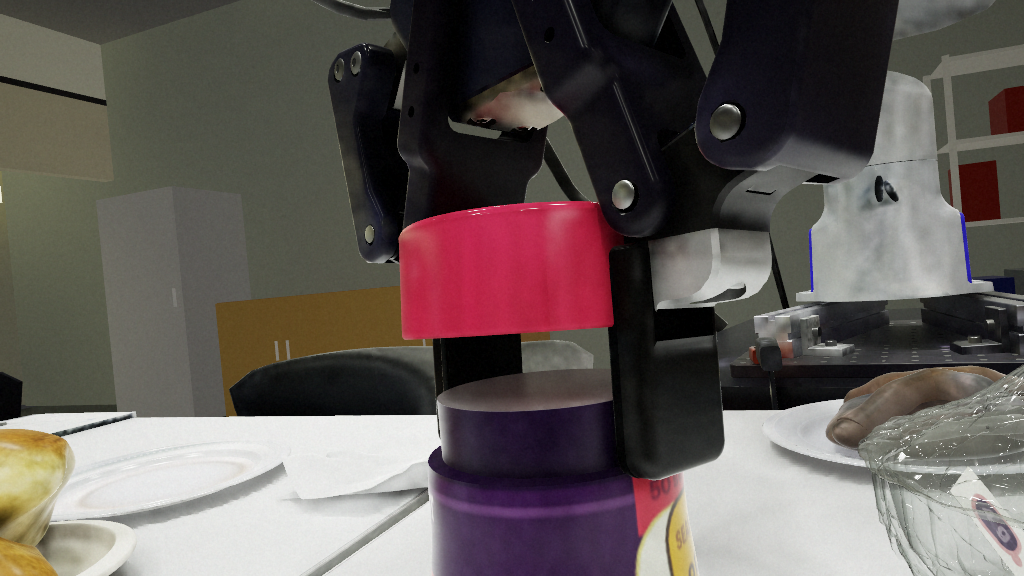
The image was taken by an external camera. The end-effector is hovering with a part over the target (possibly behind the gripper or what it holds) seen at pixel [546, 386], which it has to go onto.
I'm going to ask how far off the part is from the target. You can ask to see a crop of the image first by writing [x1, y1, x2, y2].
[310, 60, 730, 480]
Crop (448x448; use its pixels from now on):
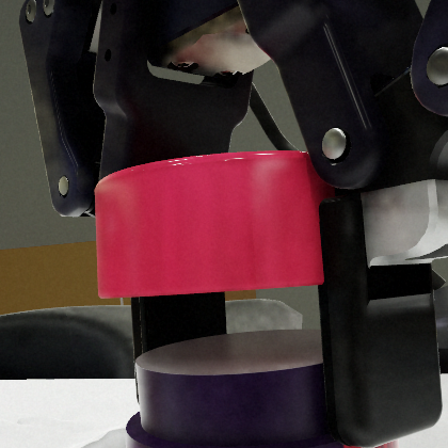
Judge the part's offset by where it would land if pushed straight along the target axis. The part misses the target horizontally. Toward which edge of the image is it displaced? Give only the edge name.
left
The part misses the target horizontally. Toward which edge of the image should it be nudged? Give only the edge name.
right
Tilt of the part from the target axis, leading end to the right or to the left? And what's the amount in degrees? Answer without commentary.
left, 1°
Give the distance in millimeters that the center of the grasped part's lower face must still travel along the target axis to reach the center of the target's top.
10.9 mm
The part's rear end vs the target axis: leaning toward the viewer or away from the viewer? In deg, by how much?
away, 4°
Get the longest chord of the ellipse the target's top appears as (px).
237 px
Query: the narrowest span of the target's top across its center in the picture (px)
41 px
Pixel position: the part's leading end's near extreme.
[238, 290]
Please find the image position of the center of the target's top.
[251, 348]
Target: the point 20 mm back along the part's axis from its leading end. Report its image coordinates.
[231, 179]
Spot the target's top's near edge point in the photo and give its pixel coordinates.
[254, 372]
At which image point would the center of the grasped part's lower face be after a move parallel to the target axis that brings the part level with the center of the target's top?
[244, 347]
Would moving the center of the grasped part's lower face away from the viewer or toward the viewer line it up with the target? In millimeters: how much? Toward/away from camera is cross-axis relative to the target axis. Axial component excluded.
toward, 1.3 mm
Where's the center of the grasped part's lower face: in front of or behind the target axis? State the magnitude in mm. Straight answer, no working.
behind, 1.3 mm
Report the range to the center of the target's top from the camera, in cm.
12.5 cm
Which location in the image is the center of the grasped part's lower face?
[238, 288]
